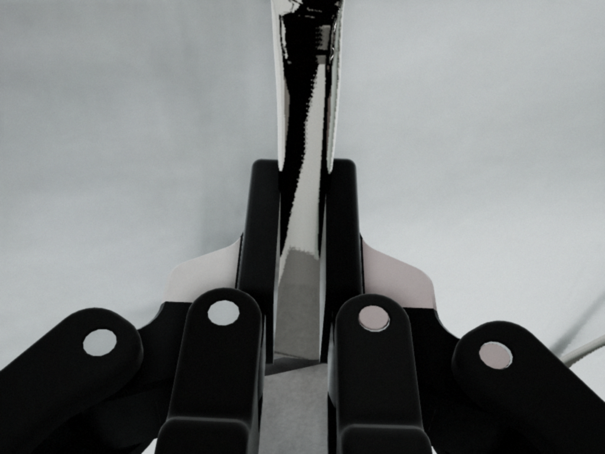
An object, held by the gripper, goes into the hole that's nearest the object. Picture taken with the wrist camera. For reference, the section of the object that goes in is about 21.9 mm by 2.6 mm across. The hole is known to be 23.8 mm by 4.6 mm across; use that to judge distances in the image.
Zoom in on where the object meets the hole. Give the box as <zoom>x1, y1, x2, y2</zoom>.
<zoom>160, 150, 430, 420</zoom>
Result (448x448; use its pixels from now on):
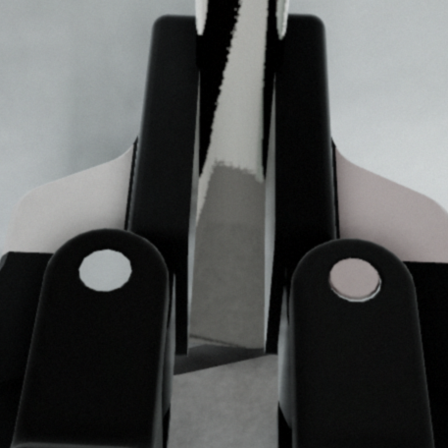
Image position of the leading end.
x=214, y=341
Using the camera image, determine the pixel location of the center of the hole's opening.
x=230, y=351
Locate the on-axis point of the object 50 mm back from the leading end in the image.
x=220, y=168
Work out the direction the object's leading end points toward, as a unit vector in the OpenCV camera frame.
[-0.03, 0.60, 0.80]
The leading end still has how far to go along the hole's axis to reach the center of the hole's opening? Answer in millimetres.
2.7 mm
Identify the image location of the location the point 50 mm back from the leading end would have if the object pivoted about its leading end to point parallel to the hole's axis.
x=166, y=155
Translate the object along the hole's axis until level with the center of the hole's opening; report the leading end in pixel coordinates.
x=216, y=349
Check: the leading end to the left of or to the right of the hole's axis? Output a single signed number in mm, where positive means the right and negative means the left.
-2.0
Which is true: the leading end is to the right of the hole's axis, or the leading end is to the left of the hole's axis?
Left
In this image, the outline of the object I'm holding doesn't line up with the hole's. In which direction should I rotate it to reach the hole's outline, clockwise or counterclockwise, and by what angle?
Counterclockwise, 17°.
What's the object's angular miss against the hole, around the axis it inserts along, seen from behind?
17 degrees clockwise
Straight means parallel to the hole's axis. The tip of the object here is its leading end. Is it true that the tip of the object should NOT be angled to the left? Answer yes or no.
yes
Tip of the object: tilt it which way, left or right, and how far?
7° to the right
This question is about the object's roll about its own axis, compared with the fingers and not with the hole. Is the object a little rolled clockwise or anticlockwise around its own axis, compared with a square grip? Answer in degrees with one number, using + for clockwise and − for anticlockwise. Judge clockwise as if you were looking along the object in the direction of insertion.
5
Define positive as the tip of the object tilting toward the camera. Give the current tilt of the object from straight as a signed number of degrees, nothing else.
-5
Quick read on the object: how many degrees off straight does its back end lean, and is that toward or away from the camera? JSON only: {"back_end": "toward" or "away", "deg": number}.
{"back_end": "toward", "deg": 5}
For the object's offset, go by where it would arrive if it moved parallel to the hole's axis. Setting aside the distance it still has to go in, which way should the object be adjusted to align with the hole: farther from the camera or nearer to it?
Nearer
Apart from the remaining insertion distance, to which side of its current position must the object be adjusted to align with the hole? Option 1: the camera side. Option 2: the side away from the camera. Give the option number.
1
